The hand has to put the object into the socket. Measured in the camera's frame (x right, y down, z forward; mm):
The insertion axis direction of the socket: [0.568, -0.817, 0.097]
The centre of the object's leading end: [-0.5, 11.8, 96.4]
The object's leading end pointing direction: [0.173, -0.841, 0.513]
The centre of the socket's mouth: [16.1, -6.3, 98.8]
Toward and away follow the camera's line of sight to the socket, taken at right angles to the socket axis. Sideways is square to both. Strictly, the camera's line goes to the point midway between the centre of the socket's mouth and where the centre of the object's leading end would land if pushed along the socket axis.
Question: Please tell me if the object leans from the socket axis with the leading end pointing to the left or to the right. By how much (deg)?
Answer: left, 22°
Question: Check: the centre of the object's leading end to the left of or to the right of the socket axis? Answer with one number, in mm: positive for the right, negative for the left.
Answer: -3
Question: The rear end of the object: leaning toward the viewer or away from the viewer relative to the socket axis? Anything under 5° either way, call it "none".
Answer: toward
